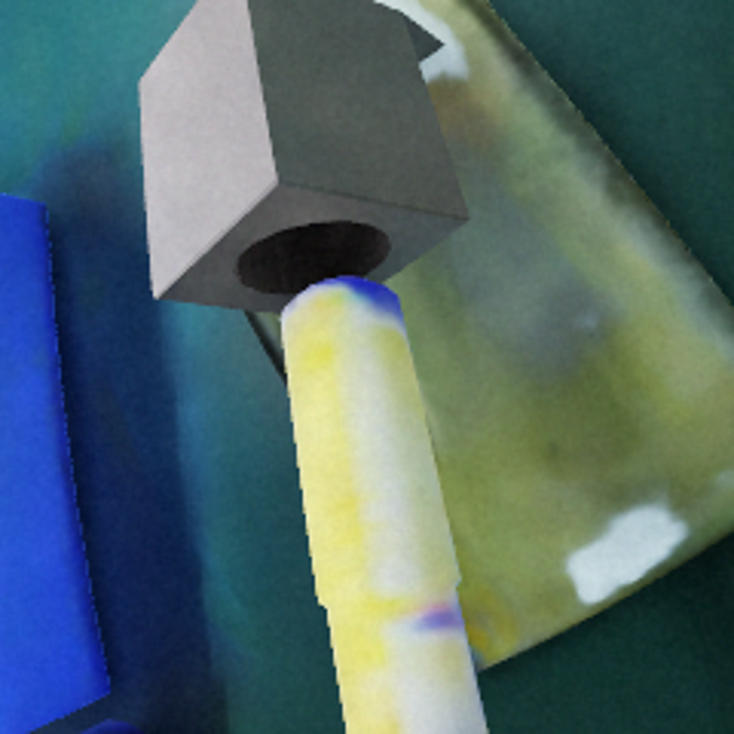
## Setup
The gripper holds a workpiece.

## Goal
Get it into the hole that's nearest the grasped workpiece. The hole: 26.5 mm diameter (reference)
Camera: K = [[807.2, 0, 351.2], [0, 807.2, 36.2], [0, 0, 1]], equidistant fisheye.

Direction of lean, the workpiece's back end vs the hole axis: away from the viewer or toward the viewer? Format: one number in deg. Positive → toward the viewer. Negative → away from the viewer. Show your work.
If it were straight, the workpiece would be seen about 67° from end-on
It's seen about 60° from end-on
Its back end leans 67 - 60 = 7° toward the viewer, so its leading end points away from the viewer
So: 7
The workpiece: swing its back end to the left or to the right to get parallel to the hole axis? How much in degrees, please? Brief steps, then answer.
Leading end at [338, 299]
50 mm back along its center line: [387, 573]
If it were straight, that would be at [401, 575]
The difference has a component of 13.9 px to the left
At about 6.63 px/mm, that's 13.9 / 6.63 = 2.1 mm
Its back end leans asin(2.1 / 50) = 2° that way, so its leading end points to the right
So: Right, 2°
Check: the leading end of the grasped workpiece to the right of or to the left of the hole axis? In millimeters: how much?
Right, 2.9 mm
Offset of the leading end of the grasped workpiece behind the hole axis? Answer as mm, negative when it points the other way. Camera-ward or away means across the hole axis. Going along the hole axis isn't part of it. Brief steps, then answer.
Leading end at [338, 299], hole at [313, 260]
Gap along the axis ≈ 3.4 mm
Pushed straight in, it lands at [335, 282]
Its miss has a component of 25.1 px away from the viewer
Scale that way ≈ 2.38 px/mm
Offset = 25.1 / 2.38 = 10.5 mm
So: 10.5
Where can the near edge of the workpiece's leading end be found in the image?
[333, 272]
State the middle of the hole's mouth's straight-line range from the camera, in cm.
13.7 cm
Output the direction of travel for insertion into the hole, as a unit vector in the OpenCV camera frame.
[-0.20, -0.73, 0.65]
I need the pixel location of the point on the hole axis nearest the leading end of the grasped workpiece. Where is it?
[316, 278]
